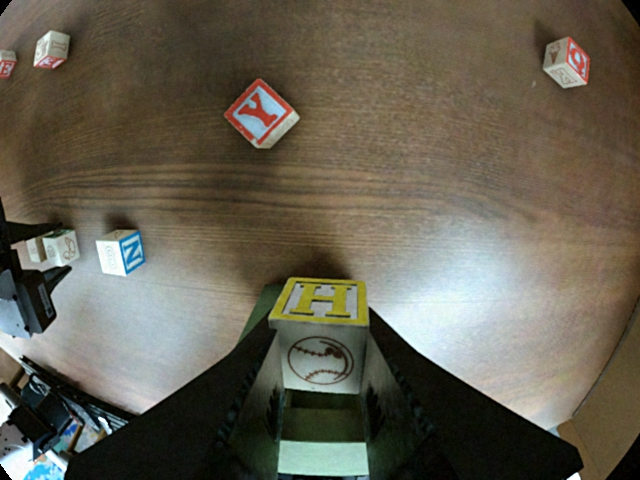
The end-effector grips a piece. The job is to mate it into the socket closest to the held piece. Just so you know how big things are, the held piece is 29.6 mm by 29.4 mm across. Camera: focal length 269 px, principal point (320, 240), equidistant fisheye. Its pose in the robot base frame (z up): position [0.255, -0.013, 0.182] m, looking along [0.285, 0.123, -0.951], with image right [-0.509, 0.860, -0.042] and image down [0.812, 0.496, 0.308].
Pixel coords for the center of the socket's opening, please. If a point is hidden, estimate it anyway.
(321, 383)

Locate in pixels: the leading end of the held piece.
(322, 364)

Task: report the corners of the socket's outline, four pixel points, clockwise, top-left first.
(292, 359), (353, 361), (357, 409), (283, 406)

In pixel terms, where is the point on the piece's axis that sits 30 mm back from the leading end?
(323, 298)

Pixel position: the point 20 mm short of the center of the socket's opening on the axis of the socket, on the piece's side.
(322, 351)

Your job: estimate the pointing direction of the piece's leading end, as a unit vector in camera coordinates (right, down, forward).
[0.00, 0.96, 0.30]

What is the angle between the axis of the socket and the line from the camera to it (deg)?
42 degrees

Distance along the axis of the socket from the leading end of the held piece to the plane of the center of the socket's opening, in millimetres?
20.0 mm

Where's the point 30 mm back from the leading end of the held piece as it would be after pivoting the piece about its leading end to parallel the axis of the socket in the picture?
(323, 298)

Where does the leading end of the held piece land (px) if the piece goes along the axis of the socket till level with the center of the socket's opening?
(322, 395)

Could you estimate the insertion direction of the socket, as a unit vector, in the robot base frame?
[0.86, 0.51, 0.00]

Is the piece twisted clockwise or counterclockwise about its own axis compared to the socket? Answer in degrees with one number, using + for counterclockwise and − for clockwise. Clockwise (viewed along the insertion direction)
-5

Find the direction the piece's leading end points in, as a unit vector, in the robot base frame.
[0.86, 0.51, 0.01]

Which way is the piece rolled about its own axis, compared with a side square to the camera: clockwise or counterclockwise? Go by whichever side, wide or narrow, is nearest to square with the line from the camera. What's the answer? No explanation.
clockwise

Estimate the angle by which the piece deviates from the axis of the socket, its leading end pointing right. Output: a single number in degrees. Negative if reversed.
0

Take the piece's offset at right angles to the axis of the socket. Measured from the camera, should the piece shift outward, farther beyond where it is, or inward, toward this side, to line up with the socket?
Outward

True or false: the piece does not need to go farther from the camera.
False

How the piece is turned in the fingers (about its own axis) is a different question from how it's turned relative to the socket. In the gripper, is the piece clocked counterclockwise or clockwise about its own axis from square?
clockwise

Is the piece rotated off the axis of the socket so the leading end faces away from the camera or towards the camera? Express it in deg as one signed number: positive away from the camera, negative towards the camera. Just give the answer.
-1

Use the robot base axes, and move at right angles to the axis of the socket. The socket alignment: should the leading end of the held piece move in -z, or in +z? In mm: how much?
-z, 7.7 mm
